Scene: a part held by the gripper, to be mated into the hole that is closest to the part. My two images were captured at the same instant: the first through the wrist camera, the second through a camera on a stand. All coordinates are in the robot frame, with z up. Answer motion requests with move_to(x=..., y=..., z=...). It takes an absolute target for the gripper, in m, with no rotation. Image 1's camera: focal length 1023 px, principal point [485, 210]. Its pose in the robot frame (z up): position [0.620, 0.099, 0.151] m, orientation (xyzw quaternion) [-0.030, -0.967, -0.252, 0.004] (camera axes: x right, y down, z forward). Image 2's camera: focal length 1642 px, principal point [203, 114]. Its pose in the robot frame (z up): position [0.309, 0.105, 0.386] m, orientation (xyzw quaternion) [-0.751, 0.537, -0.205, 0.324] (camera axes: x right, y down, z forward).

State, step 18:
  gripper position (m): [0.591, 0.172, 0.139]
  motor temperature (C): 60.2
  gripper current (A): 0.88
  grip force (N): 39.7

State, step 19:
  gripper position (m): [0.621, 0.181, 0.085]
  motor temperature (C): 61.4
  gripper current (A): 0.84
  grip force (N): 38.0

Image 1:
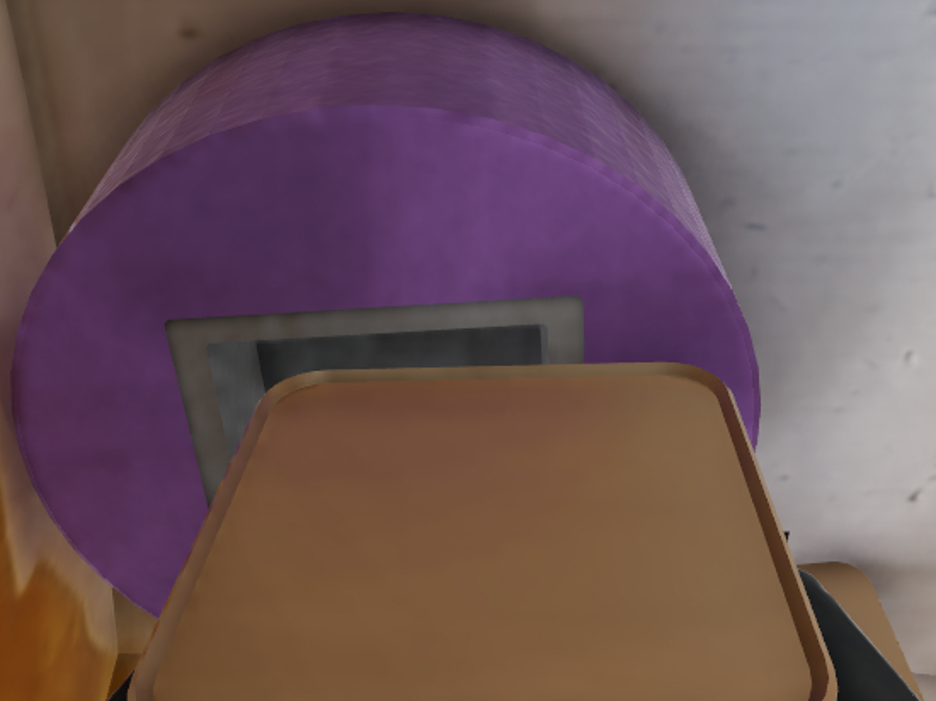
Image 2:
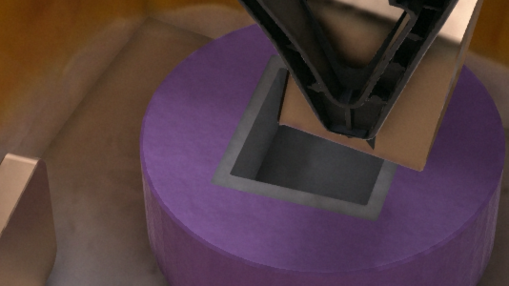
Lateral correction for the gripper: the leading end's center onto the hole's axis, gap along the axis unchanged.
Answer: move_to(x=0.637, y=0.199, z=0.085)
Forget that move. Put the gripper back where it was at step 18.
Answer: move_to(x=0.591, y=0.172, z=0.139)
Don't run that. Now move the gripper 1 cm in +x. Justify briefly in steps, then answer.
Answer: Now at [0.621, 0.181, 0.085]
Move by [0.010, 0.000, 0.000]
x: 0.621 + 0.010 = 0.631
y: 0.181 + 0.000 = 0.181
z: 0.085 + 0.000 = 0.085
So: move_to(x=0.631, y=0.181, z=0.085)
